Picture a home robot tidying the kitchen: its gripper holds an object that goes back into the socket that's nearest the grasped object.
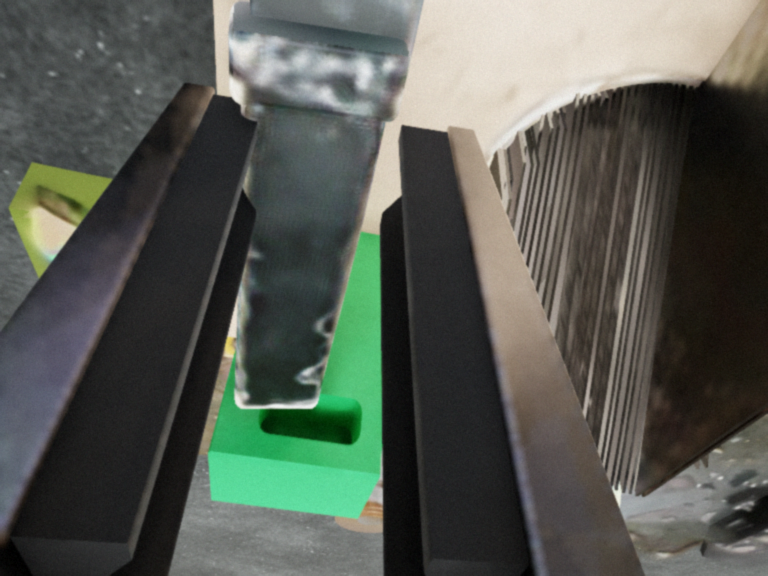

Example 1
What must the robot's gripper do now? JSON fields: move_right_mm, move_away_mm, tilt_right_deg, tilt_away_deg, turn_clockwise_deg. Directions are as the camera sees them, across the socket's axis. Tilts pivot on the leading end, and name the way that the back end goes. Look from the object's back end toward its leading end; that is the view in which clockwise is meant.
{"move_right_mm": 9.8, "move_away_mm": -1.9, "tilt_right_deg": 0, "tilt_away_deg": -1, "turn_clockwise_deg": 10}
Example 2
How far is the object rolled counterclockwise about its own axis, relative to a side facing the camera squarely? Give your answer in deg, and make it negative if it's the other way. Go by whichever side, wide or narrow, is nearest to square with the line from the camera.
6
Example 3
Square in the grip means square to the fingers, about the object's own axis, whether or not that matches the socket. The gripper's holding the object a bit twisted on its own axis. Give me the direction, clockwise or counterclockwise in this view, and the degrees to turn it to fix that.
Clockwise, 7°
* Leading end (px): (276, 399)
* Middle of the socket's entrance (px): (311, 415)
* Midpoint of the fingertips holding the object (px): (326, 172)
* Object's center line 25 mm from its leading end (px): (283, 346)
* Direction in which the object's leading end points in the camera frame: [-0.20, 0.64, 0.75]
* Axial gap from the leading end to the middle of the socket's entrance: 2.4 mm
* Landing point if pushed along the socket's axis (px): (276, 403)
